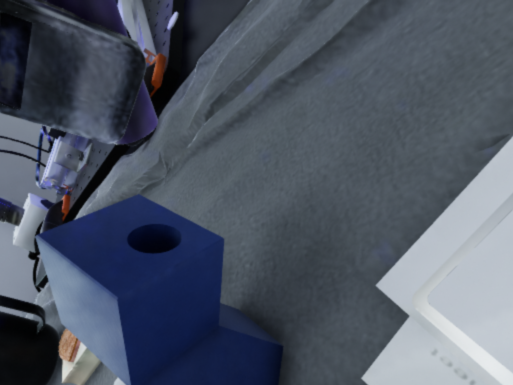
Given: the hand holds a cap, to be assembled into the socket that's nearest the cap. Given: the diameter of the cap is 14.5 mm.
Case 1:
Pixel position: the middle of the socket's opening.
[154, 237]

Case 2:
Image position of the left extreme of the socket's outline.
[127, 239]

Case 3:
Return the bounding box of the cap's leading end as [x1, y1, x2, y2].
[108, 115, 158, 144]

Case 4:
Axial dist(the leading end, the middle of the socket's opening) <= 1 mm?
no

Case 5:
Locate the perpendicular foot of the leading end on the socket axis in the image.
[147, 136]

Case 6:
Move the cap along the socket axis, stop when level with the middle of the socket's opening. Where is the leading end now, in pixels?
[142, 228]

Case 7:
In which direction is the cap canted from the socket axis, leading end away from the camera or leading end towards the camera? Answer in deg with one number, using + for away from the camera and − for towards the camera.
7

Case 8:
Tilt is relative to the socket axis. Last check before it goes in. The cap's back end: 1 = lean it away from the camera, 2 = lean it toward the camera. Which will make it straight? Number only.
1

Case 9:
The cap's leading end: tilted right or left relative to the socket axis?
right

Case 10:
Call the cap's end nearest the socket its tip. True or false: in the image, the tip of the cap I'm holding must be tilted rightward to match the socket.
False

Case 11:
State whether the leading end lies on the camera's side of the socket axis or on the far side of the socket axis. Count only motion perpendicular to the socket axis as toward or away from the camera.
far side

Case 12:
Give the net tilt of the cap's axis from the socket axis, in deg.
18°
